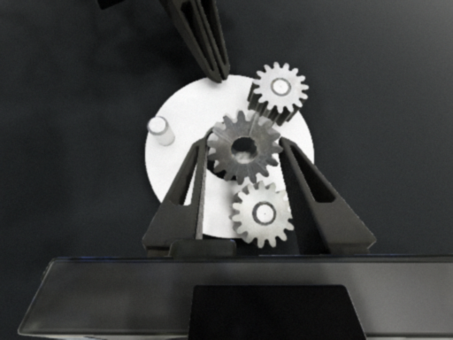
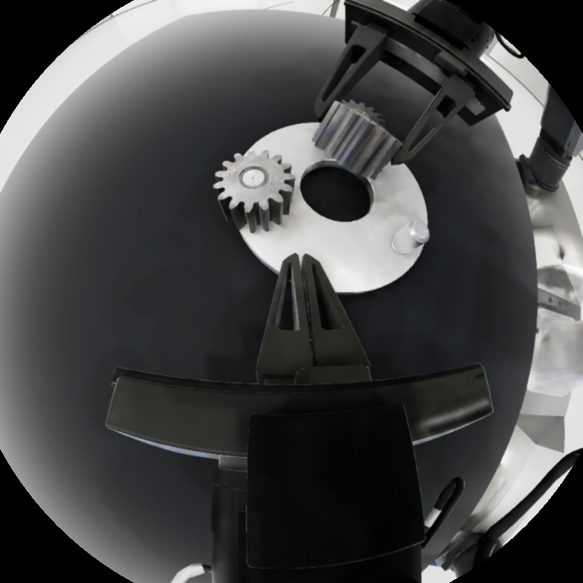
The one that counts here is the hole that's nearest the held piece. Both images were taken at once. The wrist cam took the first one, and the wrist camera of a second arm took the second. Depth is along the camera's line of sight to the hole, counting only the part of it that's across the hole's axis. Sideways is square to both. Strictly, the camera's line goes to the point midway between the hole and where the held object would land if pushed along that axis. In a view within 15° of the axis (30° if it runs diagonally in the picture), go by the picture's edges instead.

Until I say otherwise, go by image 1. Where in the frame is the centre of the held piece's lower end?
[241, 141]
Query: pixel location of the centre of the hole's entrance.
[231, 149]
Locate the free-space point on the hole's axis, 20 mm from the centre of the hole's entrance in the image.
[234, 141]
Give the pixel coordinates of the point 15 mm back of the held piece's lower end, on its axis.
[242, 145]
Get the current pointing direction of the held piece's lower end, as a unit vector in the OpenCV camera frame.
[0.01, -0.34, 0.94]
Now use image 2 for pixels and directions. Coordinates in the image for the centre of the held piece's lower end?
[345, 157]
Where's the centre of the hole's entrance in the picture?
[338, 188]
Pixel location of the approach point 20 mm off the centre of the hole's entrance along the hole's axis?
[346, 169]
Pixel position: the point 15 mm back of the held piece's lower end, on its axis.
[359, 136]
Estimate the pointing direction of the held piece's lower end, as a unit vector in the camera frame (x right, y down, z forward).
[-0.41, 0.51, 0.75]
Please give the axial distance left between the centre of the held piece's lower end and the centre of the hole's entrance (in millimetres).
26.0
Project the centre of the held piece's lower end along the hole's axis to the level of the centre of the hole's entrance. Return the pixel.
[334, 182]
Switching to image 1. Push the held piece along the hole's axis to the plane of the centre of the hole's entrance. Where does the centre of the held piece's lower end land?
[236, 152]
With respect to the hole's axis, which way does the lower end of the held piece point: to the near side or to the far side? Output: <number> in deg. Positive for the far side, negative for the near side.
+30.8
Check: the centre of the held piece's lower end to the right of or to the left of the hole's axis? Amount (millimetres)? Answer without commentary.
4.6 mm right
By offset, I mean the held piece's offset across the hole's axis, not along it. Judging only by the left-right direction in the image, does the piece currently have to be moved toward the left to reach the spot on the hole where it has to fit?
Yes
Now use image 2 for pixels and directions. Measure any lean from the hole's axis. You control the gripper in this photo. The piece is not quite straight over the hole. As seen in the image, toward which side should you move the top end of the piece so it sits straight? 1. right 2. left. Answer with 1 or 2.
2
